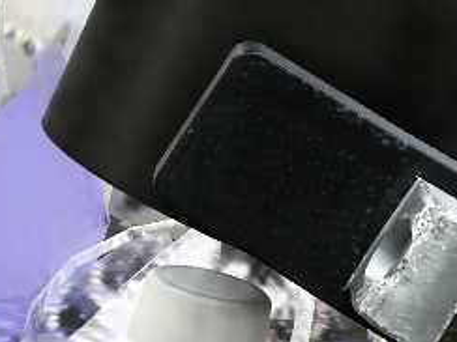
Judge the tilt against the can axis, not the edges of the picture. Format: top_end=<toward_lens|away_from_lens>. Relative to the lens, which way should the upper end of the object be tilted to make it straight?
top_end=toward_lens

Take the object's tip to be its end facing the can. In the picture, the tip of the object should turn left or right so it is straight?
right
